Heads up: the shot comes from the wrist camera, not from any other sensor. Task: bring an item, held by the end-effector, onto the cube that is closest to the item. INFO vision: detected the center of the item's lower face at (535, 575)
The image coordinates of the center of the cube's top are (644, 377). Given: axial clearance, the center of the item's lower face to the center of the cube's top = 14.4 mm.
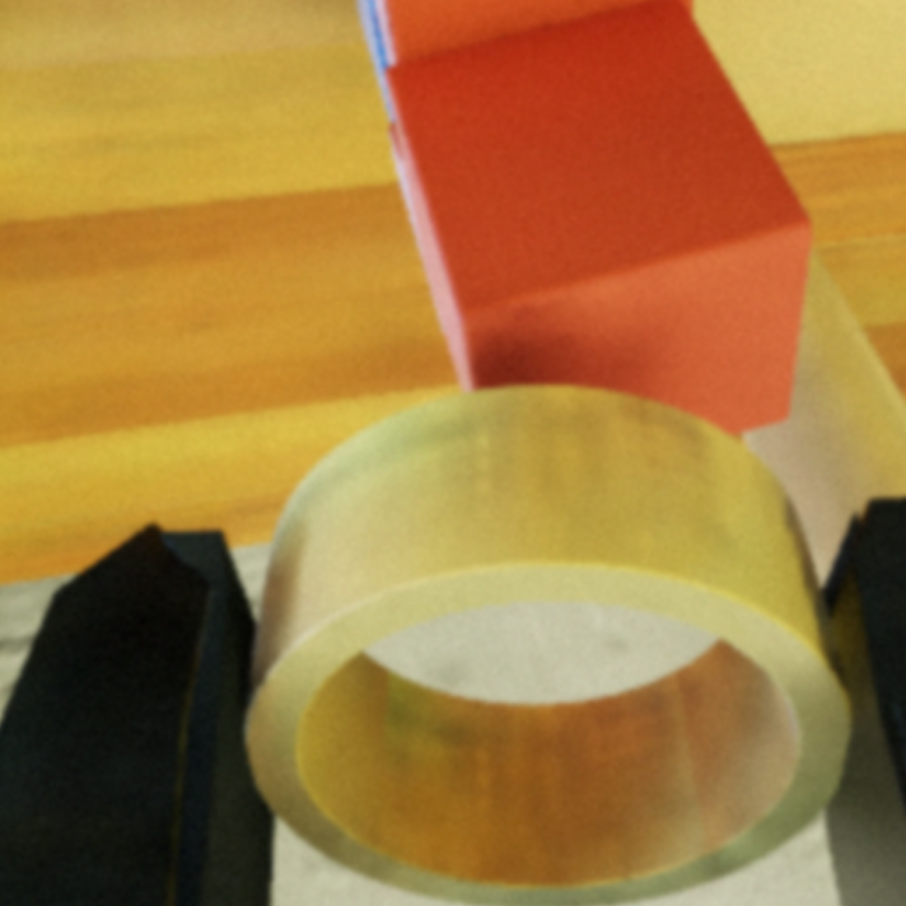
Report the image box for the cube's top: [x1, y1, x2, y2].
[460, 223, 820, 508]
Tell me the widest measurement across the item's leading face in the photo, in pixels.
533 px
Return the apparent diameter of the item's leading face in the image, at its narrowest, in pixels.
346 px
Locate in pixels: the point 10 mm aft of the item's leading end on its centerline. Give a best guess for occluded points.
(542, 694)
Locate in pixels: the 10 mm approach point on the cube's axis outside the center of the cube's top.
(687, 478)
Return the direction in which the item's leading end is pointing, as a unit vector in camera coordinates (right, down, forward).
[0.02, -0.55, 0.84]
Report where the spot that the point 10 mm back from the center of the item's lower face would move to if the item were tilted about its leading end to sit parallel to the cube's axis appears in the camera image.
(575, 703)
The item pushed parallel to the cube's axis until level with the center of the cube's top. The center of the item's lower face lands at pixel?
(487, 419)
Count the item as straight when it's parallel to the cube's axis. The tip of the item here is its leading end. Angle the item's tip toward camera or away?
toward
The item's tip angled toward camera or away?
away
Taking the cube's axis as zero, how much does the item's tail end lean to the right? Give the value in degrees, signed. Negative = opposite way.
-11
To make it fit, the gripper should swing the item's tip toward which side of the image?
Left
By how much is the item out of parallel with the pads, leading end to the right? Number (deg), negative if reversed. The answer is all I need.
0
